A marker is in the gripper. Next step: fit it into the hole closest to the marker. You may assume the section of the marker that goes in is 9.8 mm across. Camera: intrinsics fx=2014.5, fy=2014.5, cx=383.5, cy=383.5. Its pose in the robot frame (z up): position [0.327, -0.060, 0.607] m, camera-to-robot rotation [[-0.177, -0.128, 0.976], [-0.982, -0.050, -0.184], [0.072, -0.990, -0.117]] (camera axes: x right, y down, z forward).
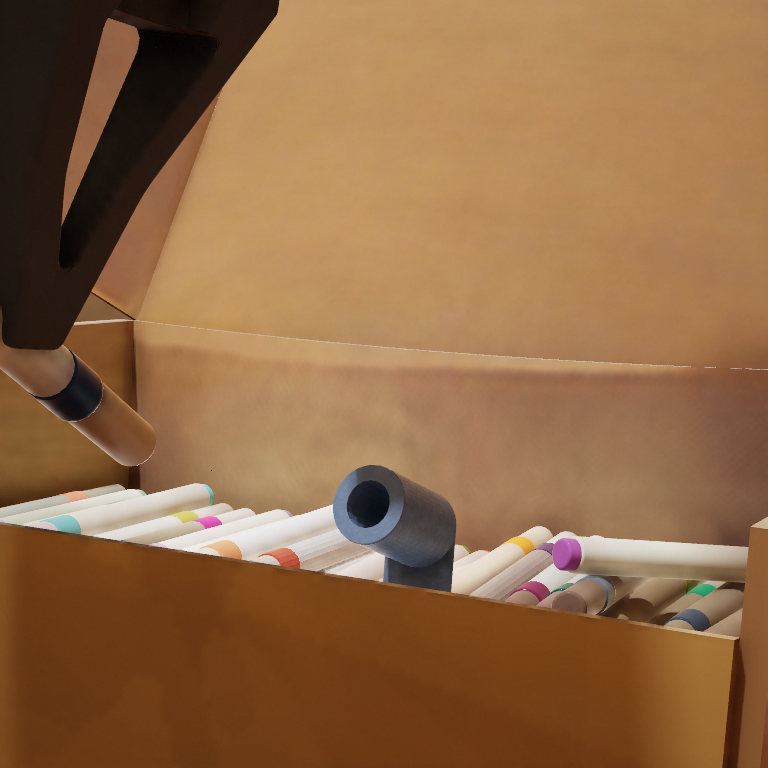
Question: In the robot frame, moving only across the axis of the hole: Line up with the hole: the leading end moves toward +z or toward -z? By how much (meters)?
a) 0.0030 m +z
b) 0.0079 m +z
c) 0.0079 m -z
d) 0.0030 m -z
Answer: b

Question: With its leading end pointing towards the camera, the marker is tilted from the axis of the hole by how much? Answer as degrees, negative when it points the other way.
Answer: -6

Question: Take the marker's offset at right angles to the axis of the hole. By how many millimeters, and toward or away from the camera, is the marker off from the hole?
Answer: 2.1 mm away from the camera.

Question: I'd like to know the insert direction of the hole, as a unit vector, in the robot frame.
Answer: [0.71, -0.63, -0.33]

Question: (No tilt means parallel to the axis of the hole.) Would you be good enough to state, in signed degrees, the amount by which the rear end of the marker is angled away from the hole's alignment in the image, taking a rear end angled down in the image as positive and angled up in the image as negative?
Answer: -9°

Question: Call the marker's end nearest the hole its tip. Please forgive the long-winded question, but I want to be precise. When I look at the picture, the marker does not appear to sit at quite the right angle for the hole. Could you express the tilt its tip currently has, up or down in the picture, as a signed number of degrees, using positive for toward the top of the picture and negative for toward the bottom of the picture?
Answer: -9°

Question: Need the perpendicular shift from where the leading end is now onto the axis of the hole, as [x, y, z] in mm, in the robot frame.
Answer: [-0.5, -4.7, 7.9]

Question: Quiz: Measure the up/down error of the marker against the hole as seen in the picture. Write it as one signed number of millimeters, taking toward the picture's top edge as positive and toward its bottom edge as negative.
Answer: -8.9 mm

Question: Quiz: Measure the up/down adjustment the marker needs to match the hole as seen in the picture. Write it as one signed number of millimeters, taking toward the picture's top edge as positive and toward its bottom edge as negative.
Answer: +8.9 mm

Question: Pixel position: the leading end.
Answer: (135, 445)

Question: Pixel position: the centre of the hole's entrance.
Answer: (368, 504)

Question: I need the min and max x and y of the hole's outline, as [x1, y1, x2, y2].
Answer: [346, 480, 389, 527]

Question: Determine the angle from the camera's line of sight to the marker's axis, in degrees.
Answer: 33

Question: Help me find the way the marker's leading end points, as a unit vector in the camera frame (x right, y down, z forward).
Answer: [0.31, 0.38, 0.87]

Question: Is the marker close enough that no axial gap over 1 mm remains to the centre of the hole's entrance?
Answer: No

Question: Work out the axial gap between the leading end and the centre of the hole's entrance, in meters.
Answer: 0.0871

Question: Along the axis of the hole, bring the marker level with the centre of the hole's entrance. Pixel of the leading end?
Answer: (345, 535)

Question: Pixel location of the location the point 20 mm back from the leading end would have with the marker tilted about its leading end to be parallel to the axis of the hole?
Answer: (76, 419)
